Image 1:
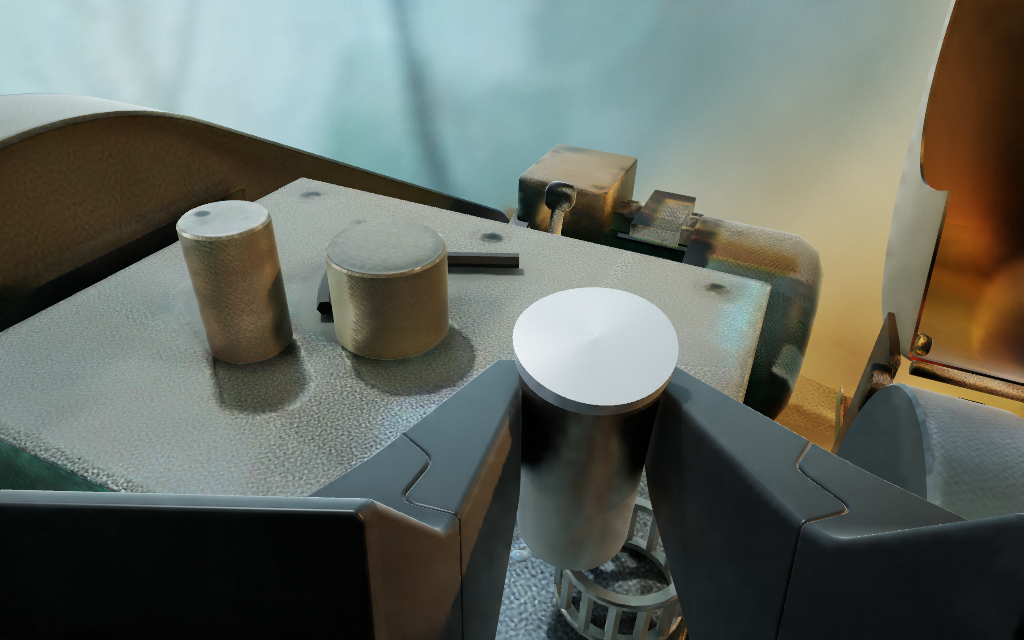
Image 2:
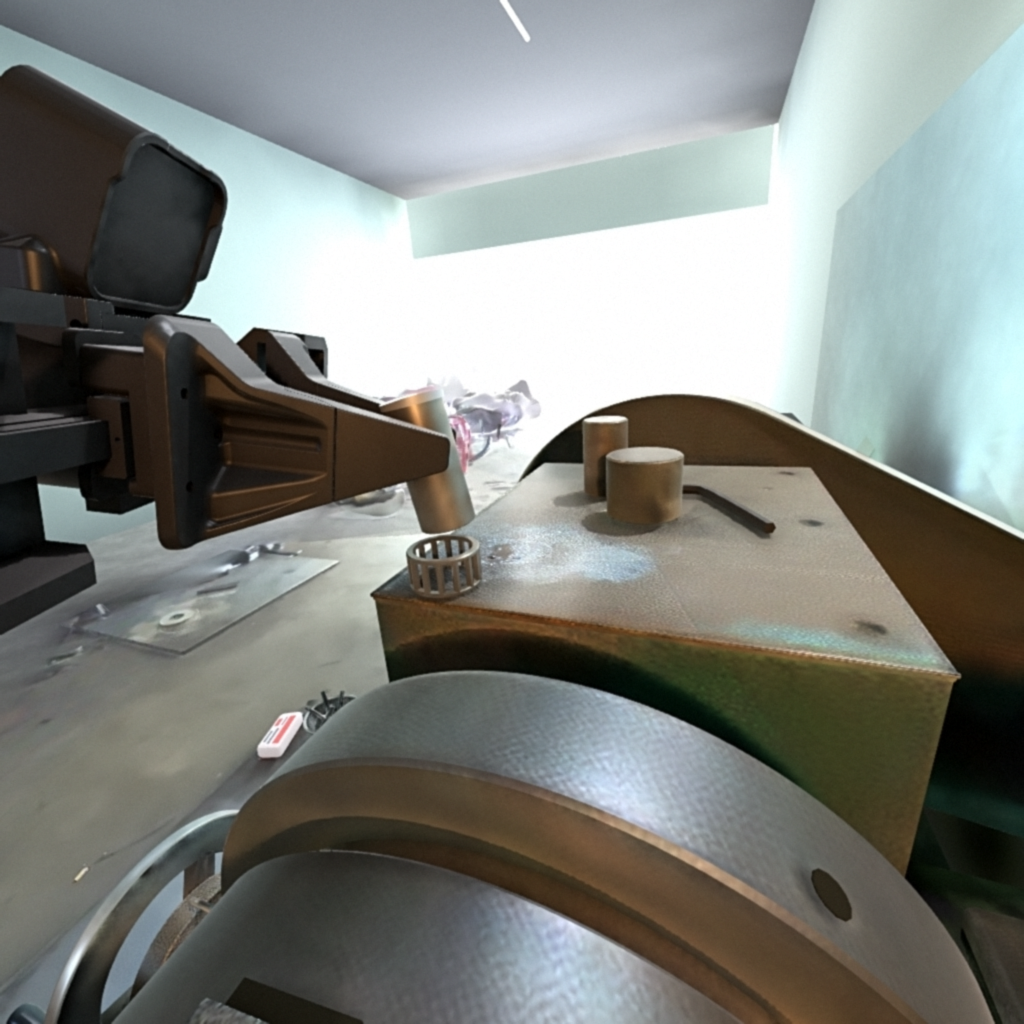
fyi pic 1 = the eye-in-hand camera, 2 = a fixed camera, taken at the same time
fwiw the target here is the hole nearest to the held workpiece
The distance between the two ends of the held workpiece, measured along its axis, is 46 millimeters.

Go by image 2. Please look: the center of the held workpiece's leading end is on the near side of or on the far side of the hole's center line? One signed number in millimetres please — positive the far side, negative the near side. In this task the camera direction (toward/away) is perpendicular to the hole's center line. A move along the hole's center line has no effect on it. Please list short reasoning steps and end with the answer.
Image 2: lower end at (448, 524), hole at (442, 546)
Image 1: lower end at (572, 518), hole at (626, 545)
Let g be the gap along the axis, d the offset away from image 2's camera, and s the offset to the right in image 2
s ≈ 3.0 mm
In image 2 it looks 7.8 mm out along the axis: 0.93 g + 0.36 d = 7.8
In image 1 it looks -10.1 mm across the axis (right is positive): -0.92 d - 0.4 s = -10.1
Solving: g = 4.6 mm, d = 9.7 mm
=> 9.7

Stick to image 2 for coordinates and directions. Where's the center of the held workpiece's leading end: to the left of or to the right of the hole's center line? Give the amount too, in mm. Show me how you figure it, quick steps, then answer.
Lower end at (448, 524), hole at (442, 546)
Gap along the axis ≈ 4.6 mm
Pushed straight in, it lands at (450, 535)
Its miss has a component of 8.6 px right
Scale that way ≈ 2.9 px/mm
Offset = 8.6 / 2.9 = 3.0 mm
=> 3.0 mm right

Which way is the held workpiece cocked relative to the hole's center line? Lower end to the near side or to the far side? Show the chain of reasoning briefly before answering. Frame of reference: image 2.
If it were straight, the held workpiece would be seen about 71° from end-on
It's seen about 74° from end-on
Its upper end leans 74 - 71 = 3° to the far side, so its lower end points to the near side
=> Near side
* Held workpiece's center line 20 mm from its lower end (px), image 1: (580, 453)
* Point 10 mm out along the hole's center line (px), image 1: (633, 507)
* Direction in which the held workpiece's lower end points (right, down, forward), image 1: [0.00, 0.72, 0.69]
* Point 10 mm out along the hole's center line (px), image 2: (439, 519)
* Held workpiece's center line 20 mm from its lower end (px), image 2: (432, 470)
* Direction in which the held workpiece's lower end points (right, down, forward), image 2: [0.24, 0.93, 0.28]
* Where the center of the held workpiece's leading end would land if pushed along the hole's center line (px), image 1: (570, 535)
